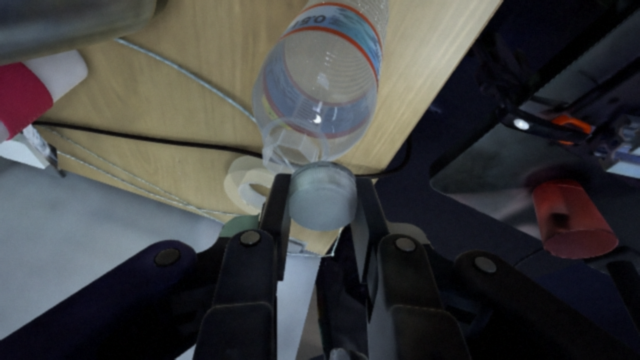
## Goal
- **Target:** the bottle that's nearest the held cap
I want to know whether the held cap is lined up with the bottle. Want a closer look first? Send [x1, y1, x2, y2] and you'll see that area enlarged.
[220, 70, 430, 280]
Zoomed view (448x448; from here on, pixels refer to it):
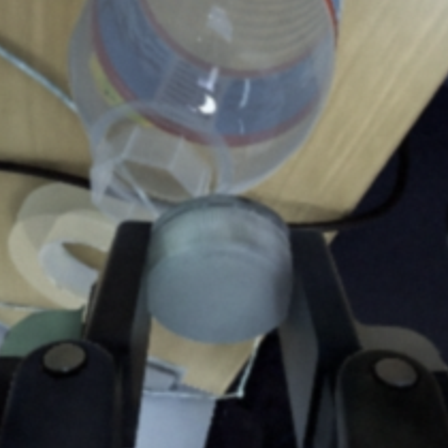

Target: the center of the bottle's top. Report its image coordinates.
(145, 200)

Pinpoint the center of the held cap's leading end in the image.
(219, 252)

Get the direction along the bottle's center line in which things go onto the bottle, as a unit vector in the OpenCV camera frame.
[0.22, -0.74, 0.64]

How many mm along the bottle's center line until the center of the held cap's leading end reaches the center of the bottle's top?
4 mm

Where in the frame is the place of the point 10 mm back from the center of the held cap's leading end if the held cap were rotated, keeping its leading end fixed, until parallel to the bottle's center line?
(208, 293)

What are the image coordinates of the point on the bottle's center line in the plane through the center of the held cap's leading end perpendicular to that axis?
(138, 216)

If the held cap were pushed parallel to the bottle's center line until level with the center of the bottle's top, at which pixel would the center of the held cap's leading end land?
(223, 236)

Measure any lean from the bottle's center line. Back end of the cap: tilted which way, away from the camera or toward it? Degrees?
Toward the camera, 10°

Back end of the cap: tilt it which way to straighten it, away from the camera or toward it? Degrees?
Away from the camera, 10°

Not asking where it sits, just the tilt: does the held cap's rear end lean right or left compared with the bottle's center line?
right

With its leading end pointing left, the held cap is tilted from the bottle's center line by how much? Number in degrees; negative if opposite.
10

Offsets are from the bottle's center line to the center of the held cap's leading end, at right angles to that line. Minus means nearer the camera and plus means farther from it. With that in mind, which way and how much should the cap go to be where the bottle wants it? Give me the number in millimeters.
-2 mm

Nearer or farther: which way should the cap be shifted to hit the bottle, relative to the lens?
Nearer
